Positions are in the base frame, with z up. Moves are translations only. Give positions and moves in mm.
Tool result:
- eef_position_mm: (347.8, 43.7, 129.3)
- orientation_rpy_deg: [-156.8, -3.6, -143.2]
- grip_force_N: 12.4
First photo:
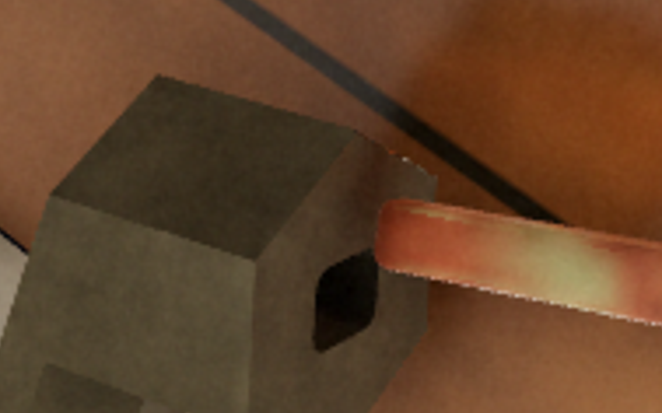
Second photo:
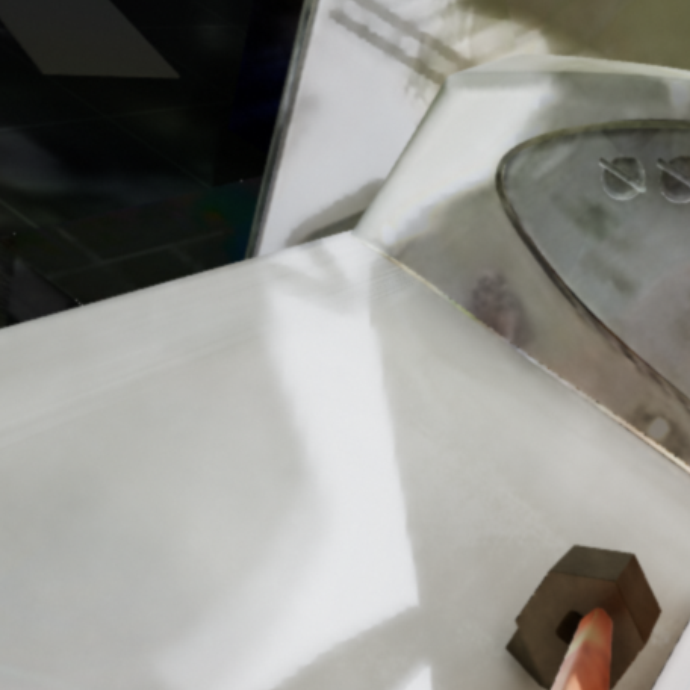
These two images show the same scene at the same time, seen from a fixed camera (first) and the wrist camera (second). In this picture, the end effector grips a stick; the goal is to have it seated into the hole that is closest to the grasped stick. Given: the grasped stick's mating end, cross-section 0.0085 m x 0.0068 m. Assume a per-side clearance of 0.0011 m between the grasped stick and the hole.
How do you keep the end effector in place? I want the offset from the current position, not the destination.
(0.0, 0.0, 0.0)
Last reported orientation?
[-156.8, -3.6, -143.2]
